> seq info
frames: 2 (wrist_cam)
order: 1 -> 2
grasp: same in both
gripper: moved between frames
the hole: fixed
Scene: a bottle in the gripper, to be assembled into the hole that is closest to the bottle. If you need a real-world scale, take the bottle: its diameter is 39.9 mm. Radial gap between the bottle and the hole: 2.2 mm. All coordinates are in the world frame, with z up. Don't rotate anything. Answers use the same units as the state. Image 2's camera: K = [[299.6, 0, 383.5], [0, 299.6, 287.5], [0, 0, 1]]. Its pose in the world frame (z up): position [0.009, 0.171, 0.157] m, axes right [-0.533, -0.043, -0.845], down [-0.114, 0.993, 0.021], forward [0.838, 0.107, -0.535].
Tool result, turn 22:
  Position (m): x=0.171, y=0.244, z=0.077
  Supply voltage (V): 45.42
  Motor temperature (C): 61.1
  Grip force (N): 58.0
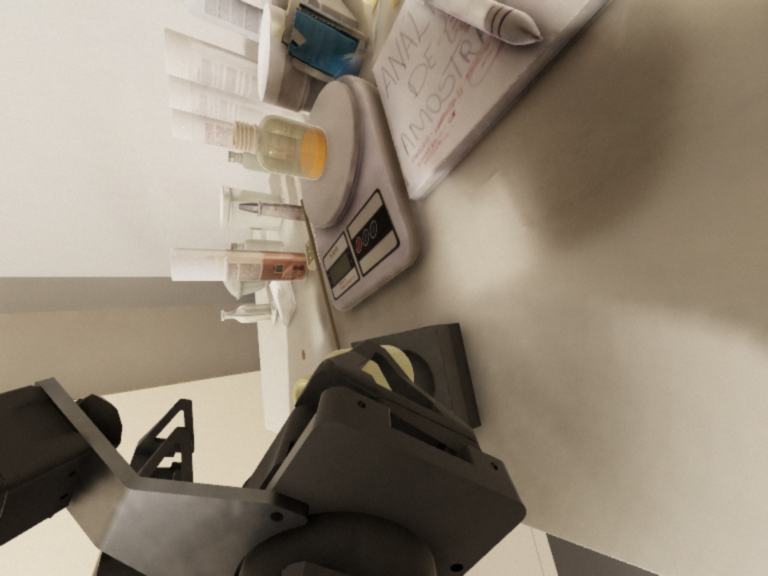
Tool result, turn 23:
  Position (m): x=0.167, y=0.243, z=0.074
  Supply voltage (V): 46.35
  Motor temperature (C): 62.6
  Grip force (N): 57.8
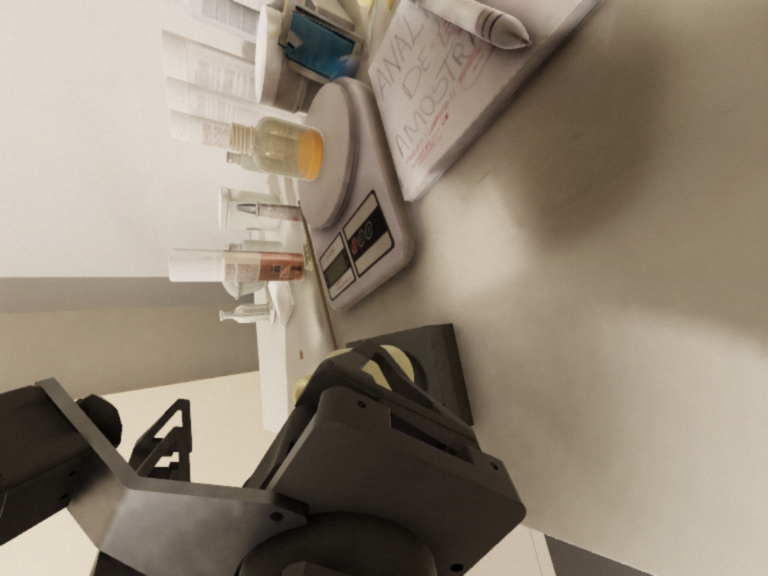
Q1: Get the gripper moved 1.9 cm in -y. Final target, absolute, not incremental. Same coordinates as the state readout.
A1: x=0.167, y=0.224, z=0.074
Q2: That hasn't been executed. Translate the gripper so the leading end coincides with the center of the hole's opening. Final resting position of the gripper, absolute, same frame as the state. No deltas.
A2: x=0.164, y=0.249, z=0.068
